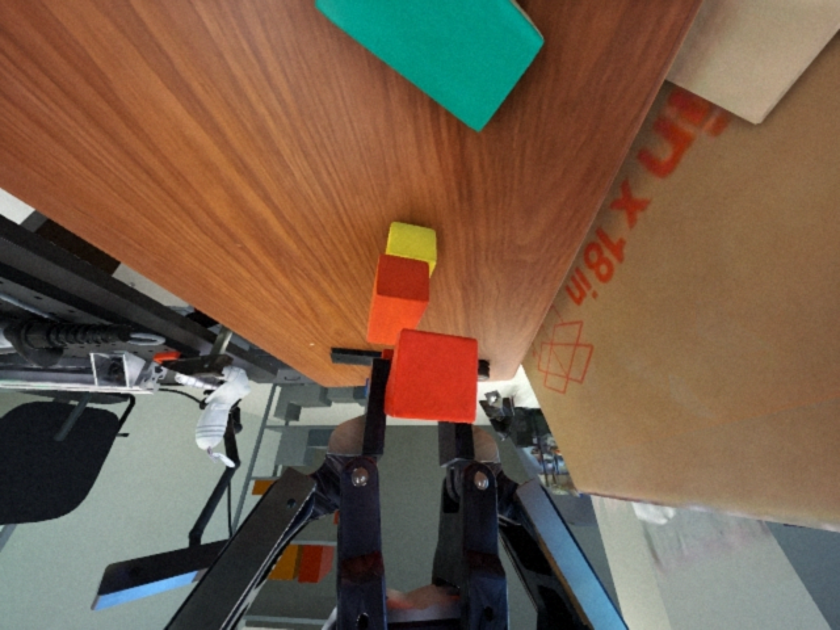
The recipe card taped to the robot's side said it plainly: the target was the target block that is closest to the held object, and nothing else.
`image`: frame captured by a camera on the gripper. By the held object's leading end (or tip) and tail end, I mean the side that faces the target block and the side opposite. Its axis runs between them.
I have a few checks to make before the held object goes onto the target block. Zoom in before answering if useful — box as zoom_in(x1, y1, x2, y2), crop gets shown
zoom_in(280, 60, 670, 450)
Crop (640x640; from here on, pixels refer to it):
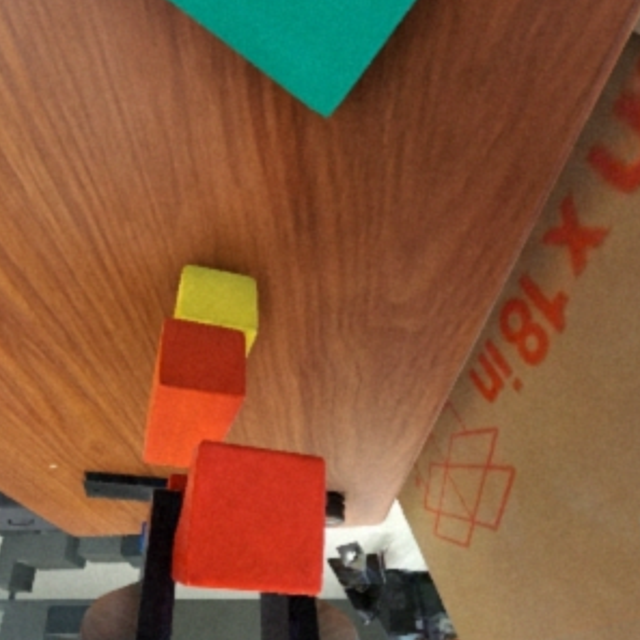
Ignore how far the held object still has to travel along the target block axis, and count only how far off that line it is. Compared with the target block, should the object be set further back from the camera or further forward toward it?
Further back
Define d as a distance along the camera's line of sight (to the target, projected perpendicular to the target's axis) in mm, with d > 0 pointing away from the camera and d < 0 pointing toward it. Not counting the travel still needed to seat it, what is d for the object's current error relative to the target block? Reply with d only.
-34
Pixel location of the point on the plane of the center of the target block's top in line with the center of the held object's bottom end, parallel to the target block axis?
(232, 385)
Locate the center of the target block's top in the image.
(187, 435)
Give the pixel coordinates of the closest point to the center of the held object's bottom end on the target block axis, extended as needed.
(183, 507)
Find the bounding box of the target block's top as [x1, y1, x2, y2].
[142, 385, 247, 471]
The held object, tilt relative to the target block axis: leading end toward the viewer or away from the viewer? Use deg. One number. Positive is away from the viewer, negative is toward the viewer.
-14.0
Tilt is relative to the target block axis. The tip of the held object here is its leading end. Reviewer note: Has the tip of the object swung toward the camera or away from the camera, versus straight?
The tip has swung 14.0° toward the camera.
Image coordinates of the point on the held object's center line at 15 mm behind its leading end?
(227, 523)
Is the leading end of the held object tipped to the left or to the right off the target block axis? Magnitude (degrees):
3.4° right
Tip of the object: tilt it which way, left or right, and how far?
3.4° to the left
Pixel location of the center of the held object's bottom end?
(232, 468)
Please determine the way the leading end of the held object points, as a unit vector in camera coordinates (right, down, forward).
[0.08, -0.95, 0.29]
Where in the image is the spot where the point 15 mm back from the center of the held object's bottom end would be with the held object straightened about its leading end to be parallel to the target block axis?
(231, 521)
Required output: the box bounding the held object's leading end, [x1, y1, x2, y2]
[167, 437, 328, 486]
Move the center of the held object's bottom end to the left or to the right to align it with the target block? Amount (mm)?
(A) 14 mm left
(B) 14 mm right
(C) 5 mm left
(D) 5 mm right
A
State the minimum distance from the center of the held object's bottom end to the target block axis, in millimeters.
37
